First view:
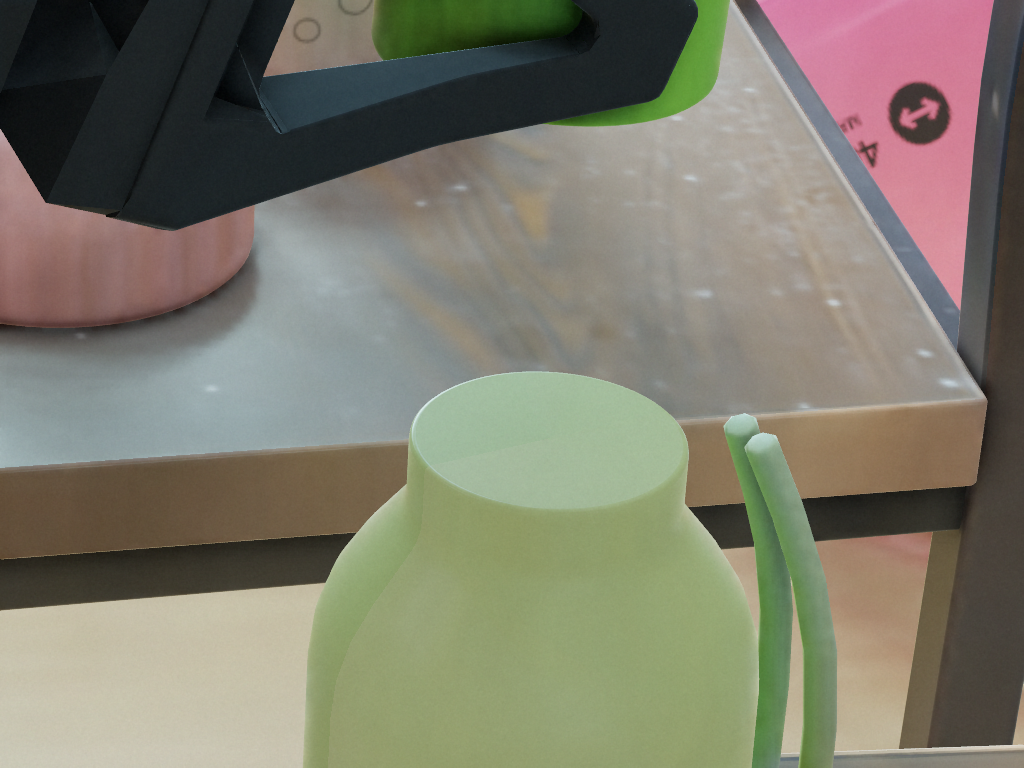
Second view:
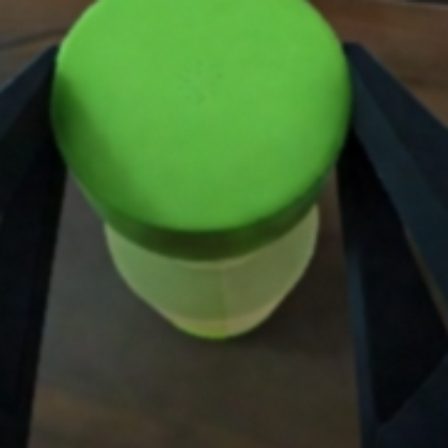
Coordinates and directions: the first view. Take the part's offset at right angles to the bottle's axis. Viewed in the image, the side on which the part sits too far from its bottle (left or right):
Left
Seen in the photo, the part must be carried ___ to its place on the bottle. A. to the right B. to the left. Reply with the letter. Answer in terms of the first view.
A
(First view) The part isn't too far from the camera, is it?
No, it isn't.
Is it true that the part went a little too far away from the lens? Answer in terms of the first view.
No
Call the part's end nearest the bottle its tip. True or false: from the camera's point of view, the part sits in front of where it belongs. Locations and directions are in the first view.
True
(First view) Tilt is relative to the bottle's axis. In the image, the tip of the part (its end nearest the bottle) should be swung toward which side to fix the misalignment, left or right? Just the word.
right
